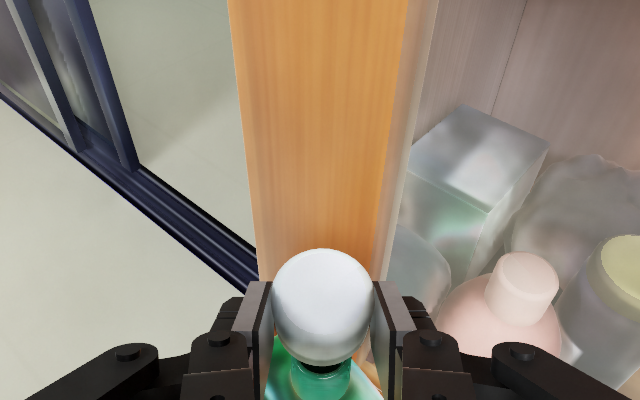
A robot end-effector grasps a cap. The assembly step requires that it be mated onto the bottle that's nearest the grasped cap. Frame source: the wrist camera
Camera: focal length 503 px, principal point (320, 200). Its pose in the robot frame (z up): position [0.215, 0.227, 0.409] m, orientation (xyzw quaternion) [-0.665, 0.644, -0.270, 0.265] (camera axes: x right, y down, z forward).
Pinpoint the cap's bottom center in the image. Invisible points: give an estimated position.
(321, 318)
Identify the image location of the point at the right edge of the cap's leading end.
(368, 320)
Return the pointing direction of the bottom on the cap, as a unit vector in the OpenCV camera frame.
[-0.01, 0.52, 0.85]
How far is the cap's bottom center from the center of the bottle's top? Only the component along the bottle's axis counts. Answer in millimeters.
21.3 mm
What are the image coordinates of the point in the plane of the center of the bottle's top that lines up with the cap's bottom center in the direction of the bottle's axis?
(320, 349)
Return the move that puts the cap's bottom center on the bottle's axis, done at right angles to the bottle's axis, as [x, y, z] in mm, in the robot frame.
[-0.1, -0.3, 0.0]
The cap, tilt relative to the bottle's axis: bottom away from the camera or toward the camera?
away
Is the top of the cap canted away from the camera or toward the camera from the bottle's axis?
toward
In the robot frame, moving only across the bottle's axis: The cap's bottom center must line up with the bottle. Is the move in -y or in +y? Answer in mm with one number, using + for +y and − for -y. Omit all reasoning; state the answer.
-0.3
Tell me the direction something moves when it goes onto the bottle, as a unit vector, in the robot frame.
[0.00, 0.00, -1.00]
